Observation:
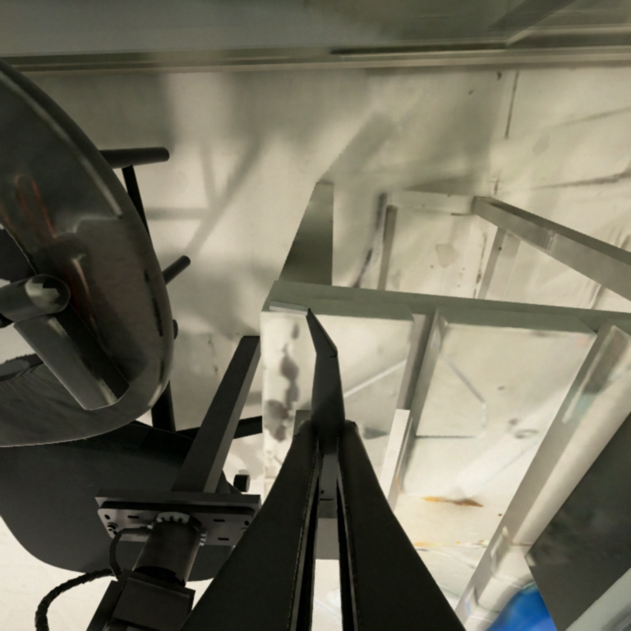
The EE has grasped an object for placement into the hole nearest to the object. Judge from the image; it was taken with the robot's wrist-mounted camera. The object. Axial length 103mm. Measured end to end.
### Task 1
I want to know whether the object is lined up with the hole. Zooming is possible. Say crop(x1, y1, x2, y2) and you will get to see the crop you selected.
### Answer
crop(270, 420, 400, 550)
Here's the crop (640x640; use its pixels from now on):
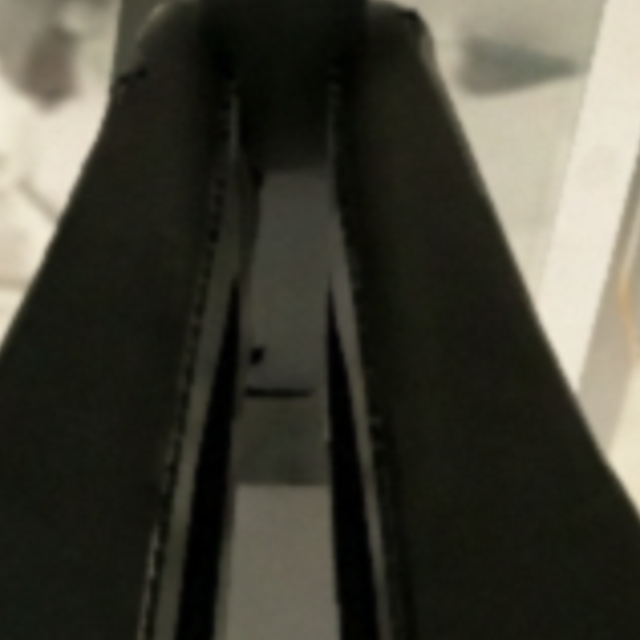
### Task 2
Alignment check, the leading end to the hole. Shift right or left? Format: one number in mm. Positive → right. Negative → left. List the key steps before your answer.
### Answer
Leading end at x=287, y=376, hole at x=257, y=377
Gap along the axis ≈ 2.8 mm
Pushed straight in, it lands at x=287, y=398
Its miss has a component of 29.4 px right
Scale that way ≈ 12.36 px/mm
Offset = 29.4 / 12.36 = 2.4 mm
Answer: -2.4
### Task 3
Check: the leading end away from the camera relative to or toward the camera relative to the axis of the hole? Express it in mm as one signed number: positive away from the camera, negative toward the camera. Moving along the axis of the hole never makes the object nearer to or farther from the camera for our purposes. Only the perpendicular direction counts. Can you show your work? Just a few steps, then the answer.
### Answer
Leading end at x=287, y=376, hole at x=257, y=377
Gap along the axis ≈ 2.8 mm
Pushed straight in, it lands at x=287, y=398
Its miss has a component of 21.2 px toward the camera
Scale that way ≈ 11.7 px/mm
Offset = 21.2 / 11.7 = 1.8 mm
Answer: -1.8
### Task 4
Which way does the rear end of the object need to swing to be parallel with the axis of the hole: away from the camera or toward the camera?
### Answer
away
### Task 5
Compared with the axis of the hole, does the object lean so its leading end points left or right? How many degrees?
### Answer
right, 1°
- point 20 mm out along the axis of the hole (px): x=254, y=210
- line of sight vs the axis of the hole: 34°
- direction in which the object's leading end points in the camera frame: [0.04, 0.71, 0.70]
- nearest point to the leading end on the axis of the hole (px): x=257, y=355
